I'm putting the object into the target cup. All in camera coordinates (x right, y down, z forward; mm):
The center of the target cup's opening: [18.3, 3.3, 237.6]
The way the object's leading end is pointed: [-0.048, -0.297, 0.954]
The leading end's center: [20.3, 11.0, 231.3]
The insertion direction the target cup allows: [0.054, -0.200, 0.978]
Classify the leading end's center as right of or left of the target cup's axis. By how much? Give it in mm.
Right, 2 mm
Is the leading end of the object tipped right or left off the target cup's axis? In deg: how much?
Left, 6°
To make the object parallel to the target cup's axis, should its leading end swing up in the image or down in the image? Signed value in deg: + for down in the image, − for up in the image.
6
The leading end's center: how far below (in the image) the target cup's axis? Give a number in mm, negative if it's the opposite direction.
6
